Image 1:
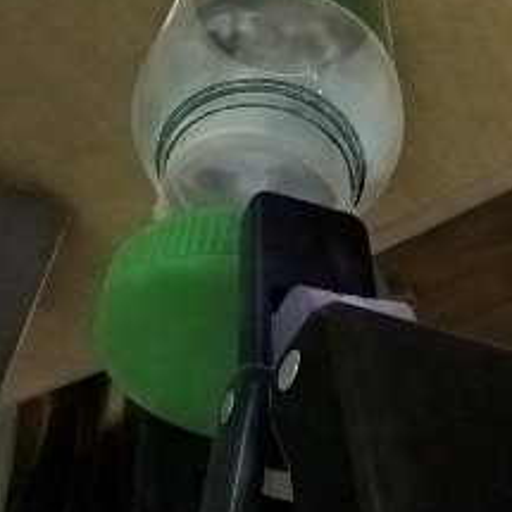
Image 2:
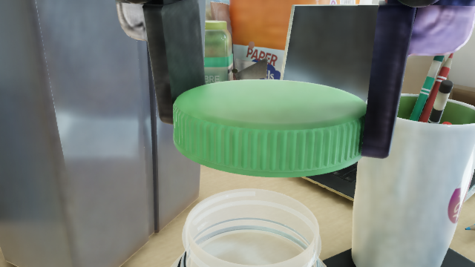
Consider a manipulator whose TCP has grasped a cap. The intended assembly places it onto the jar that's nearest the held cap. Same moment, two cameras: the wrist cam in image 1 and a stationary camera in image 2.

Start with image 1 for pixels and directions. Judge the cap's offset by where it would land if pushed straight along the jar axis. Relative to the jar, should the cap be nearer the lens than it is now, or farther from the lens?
Farther
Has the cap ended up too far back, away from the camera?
No
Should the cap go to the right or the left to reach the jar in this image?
The left
